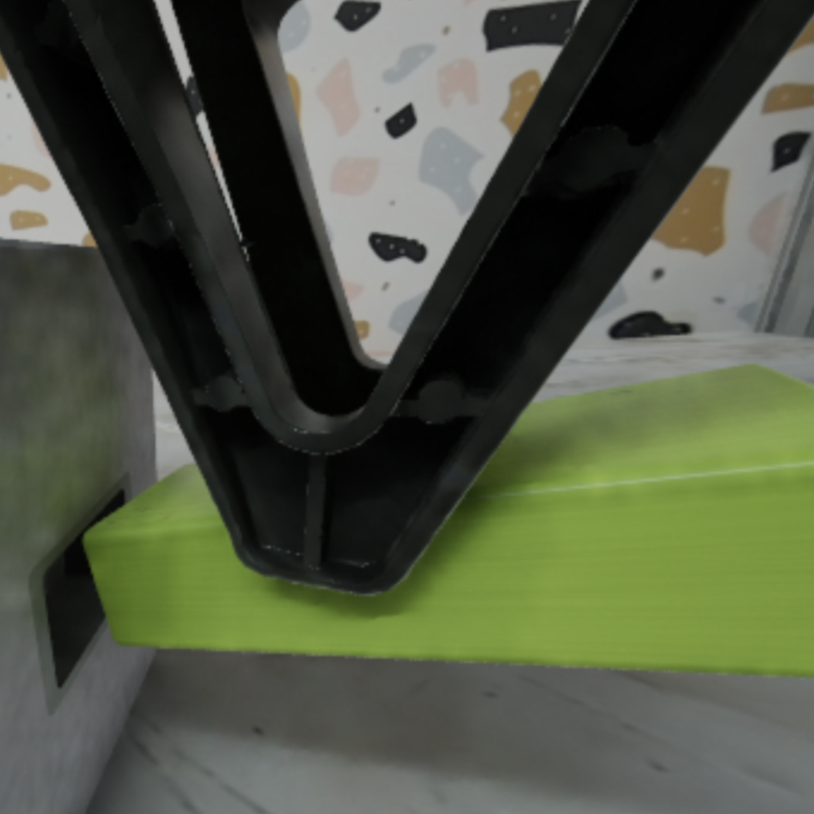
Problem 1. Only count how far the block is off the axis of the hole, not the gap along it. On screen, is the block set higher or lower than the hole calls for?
higher
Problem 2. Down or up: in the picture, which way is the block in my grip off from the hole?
up
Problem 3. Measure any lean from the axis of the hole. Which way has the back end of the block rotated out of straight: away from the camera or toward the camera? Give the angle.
Toward the camera, 17°
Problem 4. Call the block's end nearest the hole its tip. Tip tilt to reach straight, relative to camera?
17° toward the camera.
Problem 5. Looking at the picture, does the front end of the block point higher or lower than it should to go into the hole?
lower
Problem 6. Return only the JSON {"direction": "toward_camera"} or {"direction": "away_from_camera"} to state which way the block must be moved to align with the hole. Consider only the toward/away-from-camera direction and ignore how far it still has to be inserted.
{"direction": "toward_camera"}
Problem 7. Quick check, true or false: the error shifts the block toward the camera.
False
